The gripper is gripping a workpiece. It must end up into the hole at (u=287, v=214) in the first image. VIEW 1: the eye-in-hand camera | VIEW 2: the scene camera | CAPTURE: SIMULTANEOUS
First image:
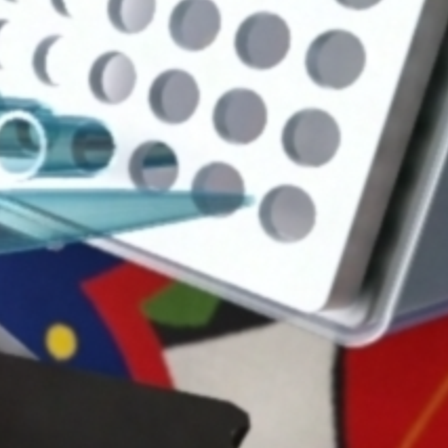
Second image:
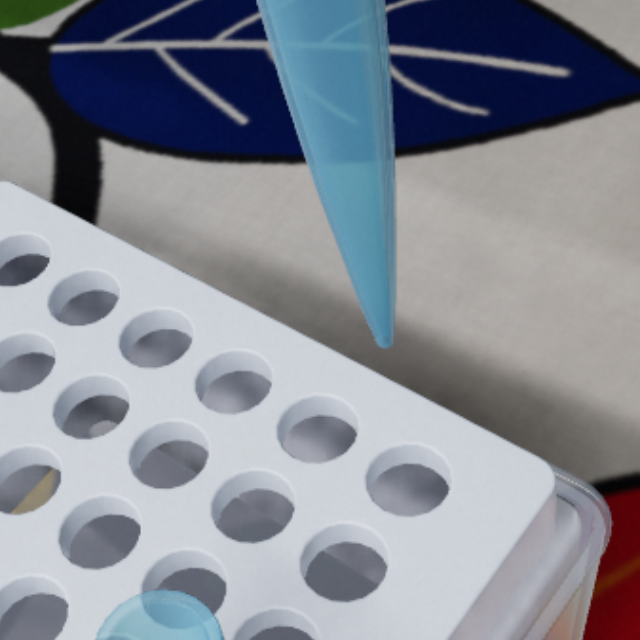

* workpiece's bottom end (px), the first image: (251, 200)
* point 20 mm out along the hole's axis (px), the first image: (216, 219)
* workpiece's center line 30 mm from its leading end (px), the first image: (76, 214)
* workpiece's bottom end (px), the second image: (385, 340)
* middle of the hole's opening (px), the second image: (408, 478)
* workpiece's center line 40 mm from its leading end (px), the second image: (331, 52)
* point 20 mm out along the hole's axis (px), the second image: (399, 352)
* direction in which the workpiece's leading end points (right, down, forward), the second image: [0.19, 0.42, 0.89]
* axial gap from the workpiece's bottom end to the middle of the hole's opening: 17.0 mm
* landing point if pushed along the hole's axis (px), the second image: (394, 446)
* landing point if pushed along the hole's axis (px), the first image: (309, 197)
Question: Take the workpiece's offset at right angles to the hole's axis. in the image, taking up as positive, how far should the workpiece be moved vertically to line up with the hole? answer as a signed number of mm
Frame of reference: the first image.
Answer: -2.1 mm
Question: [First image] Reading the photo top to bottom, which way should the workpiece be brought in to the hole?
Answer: Toward the bottom
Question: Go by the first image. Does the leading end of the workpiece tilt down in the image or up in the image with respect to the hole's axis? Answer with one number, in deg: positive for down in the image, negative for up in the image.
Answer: -1
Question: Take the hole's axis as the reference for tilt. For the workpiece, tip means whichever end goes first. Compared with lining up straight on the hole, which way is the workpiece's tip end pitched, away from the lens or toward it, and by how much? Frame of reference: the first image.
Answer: Toward the lens, 12°
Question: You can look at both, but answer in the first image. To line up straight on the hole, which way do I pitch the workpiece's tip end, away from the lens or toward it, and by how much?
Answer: Away from the lens, 12°
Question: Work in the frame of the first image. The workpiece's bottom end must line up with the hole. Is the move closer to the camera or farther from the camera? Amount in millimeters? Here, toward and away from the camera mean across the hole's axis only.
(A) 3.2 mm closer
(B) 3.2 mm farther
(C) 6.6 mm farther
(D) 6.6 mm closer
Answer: B
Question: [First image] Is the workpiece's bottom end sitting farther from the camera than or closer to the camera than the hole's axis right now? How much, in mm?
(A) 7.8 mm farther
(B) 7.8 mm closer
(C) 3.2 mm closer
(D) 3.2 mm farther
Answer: C
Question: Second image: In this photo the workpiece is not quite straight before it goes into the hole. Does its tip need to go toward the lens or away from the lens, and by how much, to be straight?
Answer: Toward the lens, 12°
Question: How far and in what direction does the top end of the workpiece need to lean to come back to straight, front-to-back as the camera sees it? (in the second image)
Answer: 12° away from the camera
